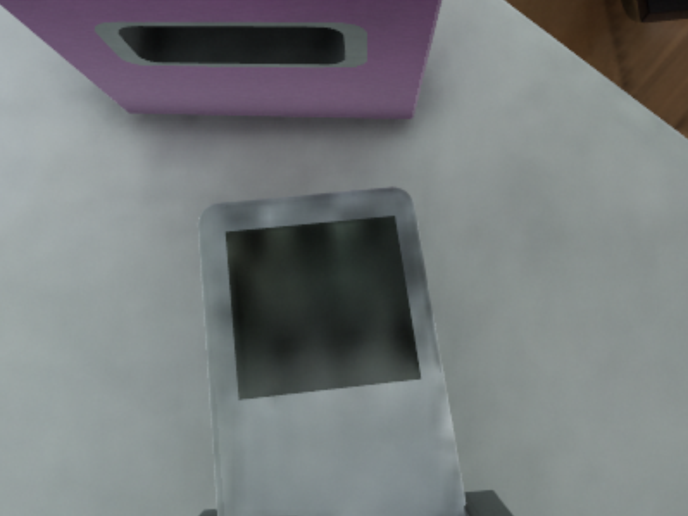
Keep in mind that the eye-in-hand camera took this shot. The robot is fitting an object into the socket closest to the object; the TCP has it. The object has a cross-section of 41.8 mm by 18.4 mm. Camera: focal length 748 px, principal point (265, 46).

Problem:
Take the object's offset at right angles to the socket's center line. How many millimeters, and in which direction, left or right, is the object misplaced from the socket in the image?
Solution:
16 mm, right

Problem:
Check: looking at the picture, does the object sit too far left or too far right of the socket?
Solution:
Too far right

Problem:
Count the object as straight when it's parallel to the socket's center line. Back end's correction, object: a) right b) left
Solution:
b

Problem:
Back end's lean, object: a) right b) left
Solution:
a

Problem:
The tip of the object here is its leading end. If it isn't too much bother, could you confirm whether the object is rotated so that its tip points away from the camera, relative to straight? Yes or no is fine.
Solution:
Yes

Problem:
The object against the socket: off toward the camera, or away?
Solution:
toward the camera

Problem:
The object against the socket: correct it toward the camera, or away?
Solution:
away
